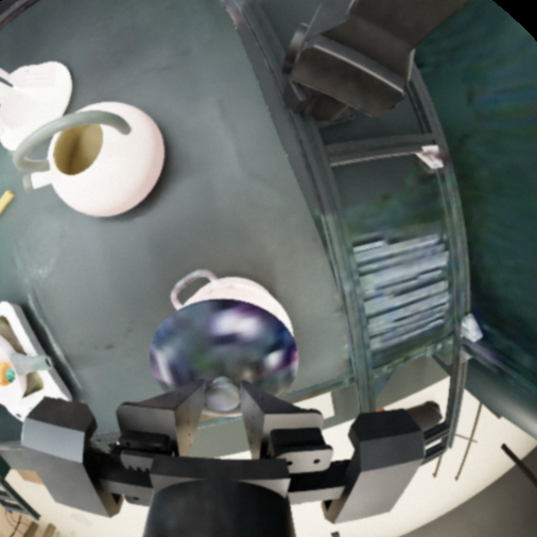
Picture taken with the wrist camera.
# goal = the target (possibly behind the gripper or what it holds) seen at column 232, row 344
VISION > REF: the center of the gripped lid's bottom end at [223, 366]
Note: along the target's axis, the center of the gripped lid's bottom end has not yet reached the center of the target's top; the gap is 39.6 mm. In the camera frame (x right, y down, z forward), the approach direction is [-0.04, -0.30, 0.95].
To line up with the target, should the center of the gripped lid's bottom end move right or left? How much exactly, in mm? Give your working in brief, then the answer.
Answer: Leading end at [223, 366], target at [232, 344]
Gap along the axis ≈ 39.6 mm
Pushed straight on, it lands at [225, 344]
Its miss has a component of 6.6 px left
Scale that way ≈ 1.12 px/mm
Offset = 6.6 / 1.12 = 5.9 mm
Answer: Right, 5.9 mm
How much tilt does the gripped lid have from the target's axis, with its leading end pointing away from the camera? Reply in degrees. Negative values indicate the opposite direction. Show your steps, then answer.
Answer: If it were straight, the gripped lid would be seen about 29° from end-on
It's seen about 40° from end-on
Its rear end leans 40 - 29 = 11° away from the camera, so its leading end points toward the camera
Answer: -11
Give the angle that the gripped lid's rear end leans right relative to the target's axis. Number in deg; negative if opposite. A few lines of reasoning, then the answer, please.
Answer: Leading end at [223, 366]
30 mm back along its center line: [222, 394]
If it were straight, that would be at [221, 388]
The difference has a component of 0.9 px right
At about 1.5 px/mm, that's 0.9 / 1.5 = 0.6 mm
Its rear end leans asin(0.6 / 30) = 1° that way, so its leading end points left
Answer: +1
